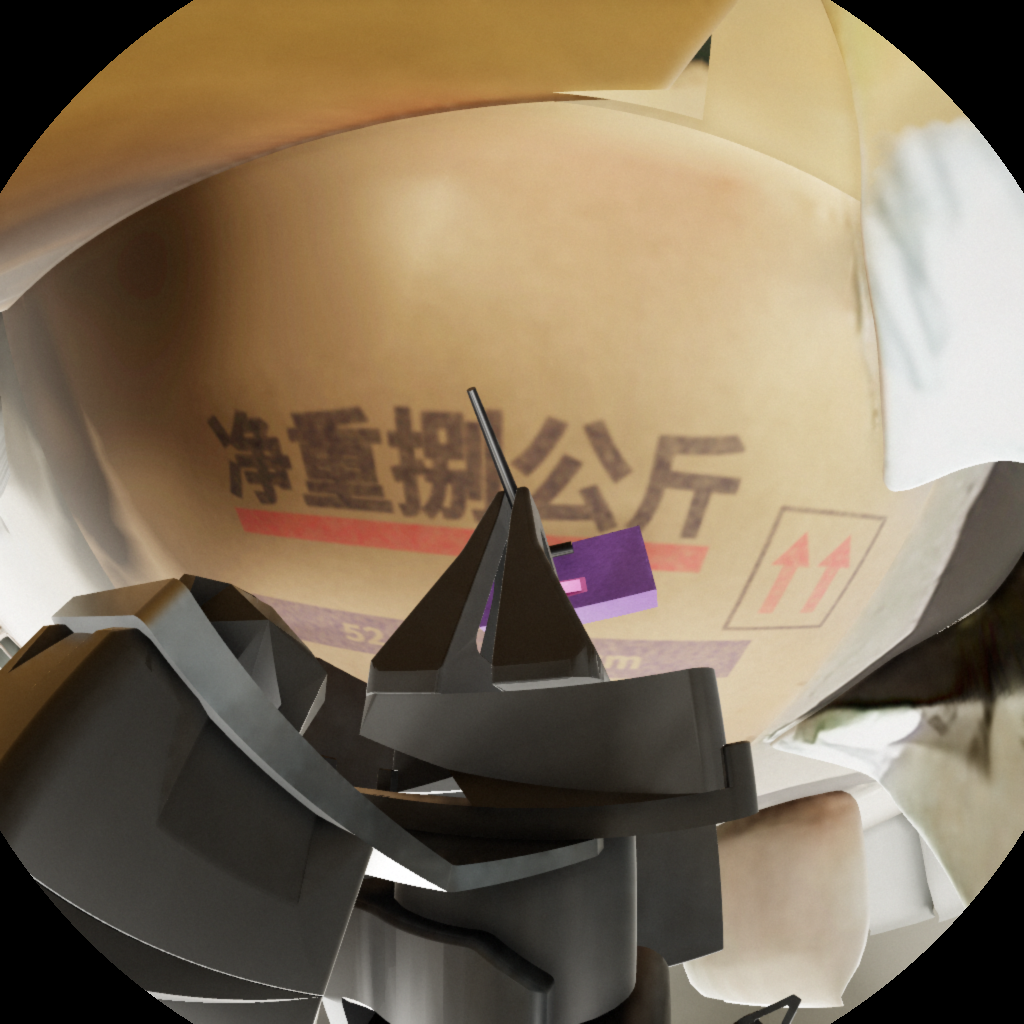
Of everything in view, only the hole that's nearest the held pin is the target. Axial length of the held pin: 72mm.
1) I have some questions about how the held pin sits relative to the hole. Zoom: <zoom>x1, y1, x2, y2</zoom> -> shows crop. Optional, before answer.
<zoom>350, 380, 650, 680</zoom>
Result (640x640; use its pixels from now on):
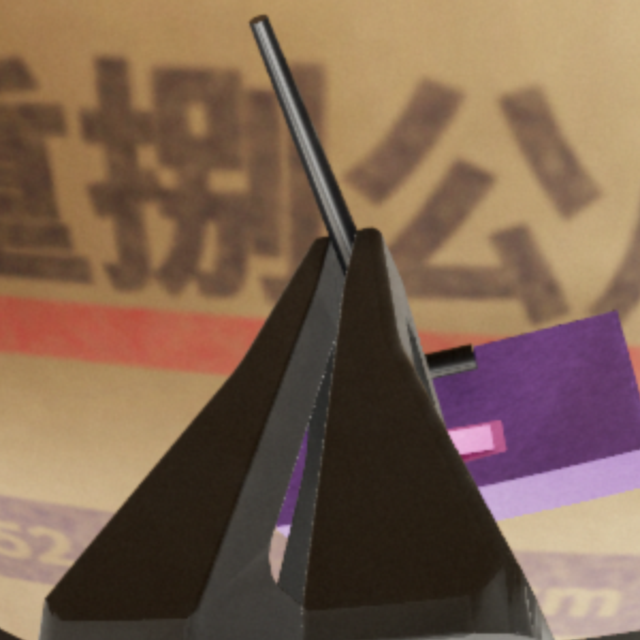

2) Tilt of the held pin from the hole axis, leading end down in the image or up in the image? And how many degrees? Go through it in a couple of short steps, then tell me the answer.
Leading end at [401, 381]
50 mm back along its center line: [311, 153]
If it were straight, that would be at [298, 219]
The difference has a component of 72.2 px up in the image
At about 5.39 px/mm, that's 72.2 / 5.39 = 13.4 mm
Its back end leans asin(13.4 / 50) = 16° that way, so its leading end points down in the image
=> down, 16°

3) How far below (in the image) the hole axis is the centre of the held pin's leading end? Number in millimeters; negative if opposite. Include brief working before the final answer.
Leading end at [401, 381], hole at [421, 453]
Gap along the axis ≈ 24.6 mm
Pushed straight in, it lands at [435, 434]
Its miss has a component of 16.9 px up in the image
Scale that way ≈ 4.48 px/mm
Offset = 16.9 / 4.48 = 3.8 mm
=> -3.8
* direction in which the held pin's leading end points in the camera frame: [0.30, 0.74, 0.61]
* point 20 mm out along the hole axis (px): [393, 413]
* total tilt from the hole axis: 16°
